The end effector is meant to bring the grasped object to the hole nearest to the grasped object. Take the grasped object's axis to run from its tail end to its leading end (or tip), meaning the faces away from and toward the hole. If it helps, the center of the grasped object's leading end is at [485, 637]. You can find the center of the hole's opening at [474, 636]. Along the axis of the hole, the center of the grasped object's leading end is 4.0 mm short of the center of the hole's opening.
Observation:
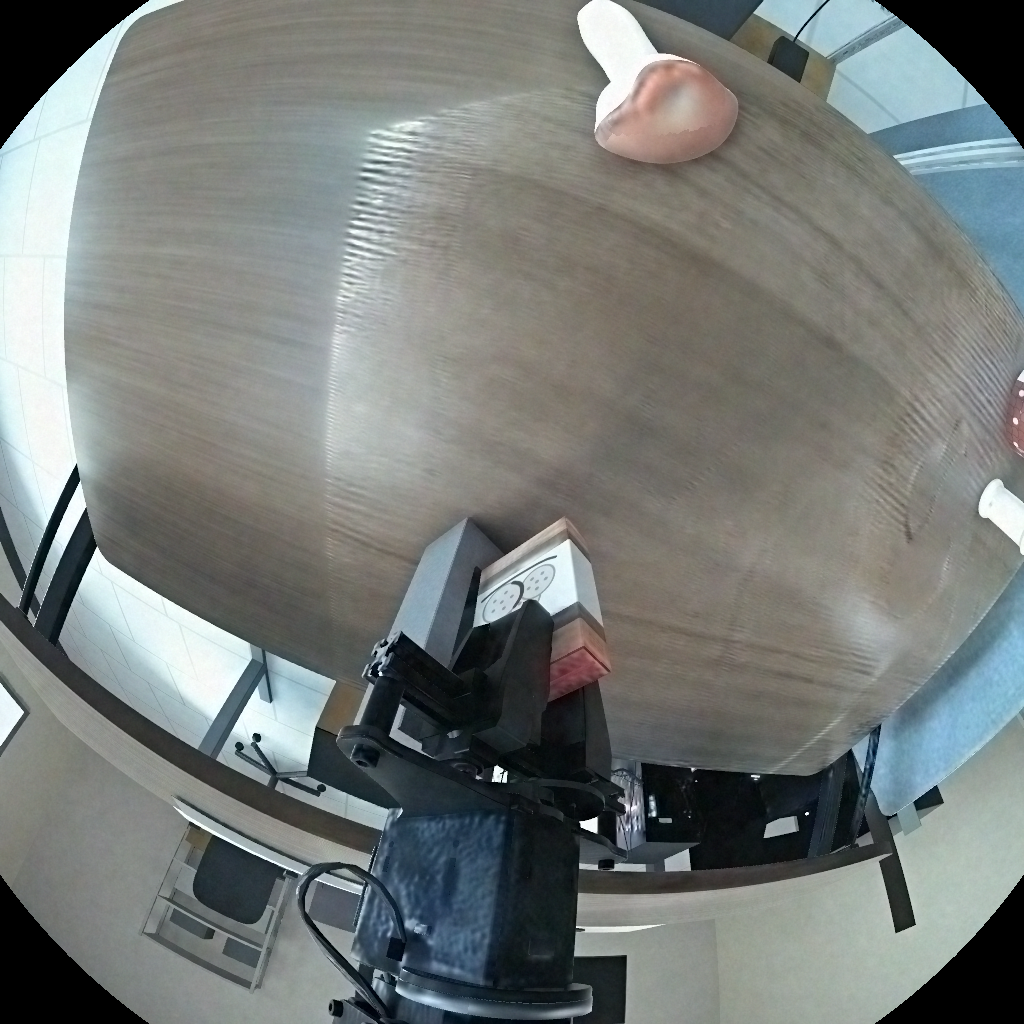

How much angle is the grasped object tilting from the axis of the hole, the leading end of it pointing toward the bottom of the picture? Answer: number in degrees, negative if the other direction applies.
1
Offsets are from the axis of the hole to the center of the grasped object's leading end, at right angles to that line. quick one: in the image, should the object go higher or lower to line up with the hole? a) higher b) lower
a
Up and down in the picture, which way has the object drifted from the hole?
Down
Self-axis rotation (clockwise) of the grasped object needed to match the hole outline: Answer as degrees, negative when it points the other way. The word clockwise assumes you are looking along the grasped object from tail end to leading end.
0
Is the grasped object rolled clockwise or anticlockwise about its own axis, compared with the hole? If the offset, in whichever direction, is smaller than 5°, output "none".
none
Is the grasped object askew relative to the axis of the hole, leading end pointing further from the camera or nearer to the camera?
Nearer
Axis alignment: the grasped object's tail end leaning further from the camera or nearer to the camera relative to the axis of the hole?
Further
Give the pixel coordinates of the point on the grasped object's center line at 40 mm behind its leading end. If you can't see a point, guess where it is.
[570, 589]
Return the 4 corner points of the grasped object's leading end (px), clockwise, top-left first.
[481, 569], [503, 590], [491, 727], [459, 705]
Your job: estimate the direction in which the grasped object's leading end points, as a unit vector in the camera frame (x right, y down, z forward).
[-0.78, 0.54, 0.32]
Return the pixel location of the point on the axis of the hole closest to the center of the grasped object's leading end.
[481, 632]
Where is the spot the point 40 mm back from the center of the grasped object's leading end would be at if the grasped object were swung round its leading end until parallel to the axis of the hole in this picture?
[569, 592]
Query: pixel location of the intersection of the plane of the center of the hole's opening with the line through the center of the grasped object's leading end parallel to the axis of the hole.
[478, 641]
